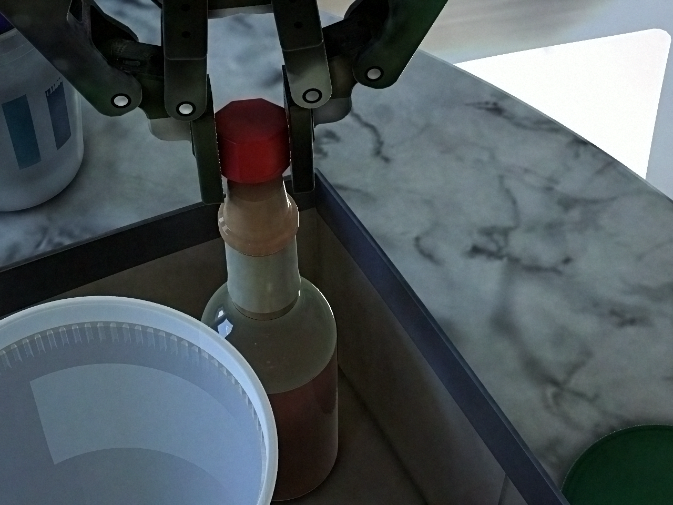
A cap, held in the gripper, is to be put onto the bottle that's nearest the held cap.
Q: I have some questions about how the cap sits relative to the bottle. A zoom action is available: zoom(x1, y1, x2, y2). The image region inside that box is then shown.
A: zoom(210, 110, 350, 250)
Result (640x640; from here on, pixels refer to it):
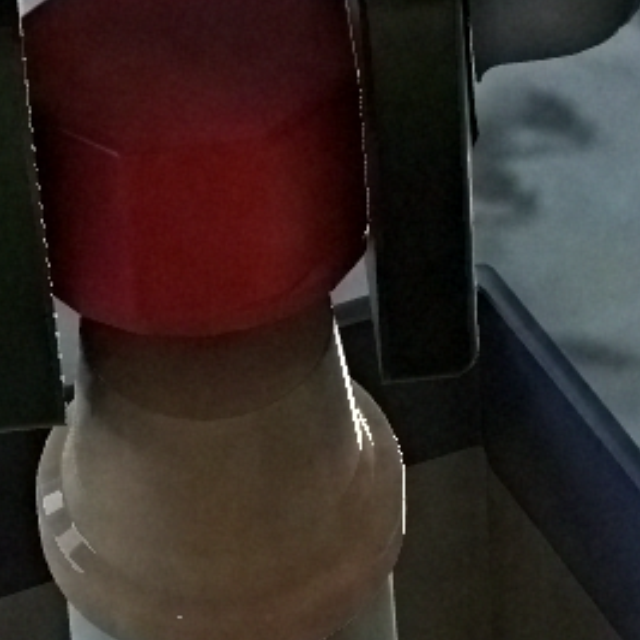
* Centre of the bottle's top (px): [206, 319]
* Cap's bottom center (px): [198, 228]
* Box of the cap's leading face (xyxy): [23, 124, 372, 336]
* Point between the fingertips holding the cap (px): [205, 308]
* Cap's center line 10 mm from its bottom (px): [186, 108]
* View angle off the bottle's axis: 39 degrees
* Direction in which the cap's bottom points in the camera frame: [0.04, 0.76, 0.65]
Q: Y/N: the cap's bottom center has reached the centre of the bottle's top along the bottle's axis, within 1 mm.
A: No
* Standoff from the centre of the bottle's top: 10 mm
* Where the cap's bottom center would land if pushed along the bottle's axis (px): [205, 319]
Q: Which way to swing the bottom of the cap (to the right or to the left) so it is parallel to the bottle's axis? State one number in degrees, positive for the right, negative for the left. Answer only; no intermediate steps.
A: -1
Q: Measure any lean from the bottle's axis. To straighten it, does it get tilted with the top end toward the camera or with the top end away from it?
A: Top toward
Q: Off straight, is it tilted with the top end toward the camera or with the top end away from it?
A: Top away
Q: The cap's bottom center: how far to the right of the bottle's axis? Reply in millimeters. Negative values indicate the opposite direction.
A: 0
